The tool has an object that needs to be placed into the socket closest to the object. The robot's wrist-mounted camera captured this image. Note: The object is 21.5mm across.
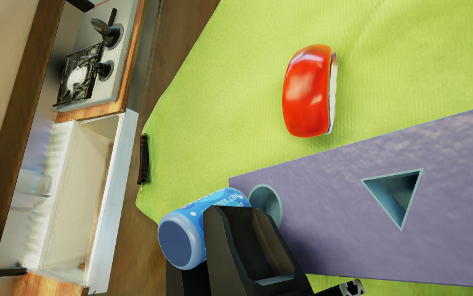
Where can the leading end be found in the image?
(236, 208)
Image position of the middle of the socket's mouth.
(263, 210)
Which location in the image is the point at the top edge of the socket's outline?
(261, 186)
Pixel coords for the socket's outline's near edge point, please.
(280, 208)
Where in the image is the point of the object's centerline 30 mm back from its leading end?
(188, 236)
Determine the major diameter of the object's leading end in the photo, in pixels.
46 px
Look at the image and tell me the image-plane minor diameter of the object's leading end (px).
33 px
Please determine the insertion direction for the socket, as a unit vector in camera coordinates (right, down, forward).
[0.78, 0.07, 0.62]
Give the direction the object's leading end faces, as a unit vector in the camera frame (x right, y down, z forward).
[0.59, -0.18, 0.79]
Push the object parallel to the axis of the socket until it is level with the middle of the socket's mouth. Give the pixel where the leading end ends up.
(261, 207)
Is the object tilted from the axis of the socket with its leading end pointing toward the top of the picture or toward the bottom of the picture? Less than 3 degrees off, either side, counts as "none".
up
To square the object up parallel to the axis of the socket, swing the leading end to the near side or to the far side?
near side
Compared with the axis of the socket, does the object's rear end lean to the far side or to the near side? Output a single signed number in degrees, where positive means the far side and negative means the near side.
-11.5
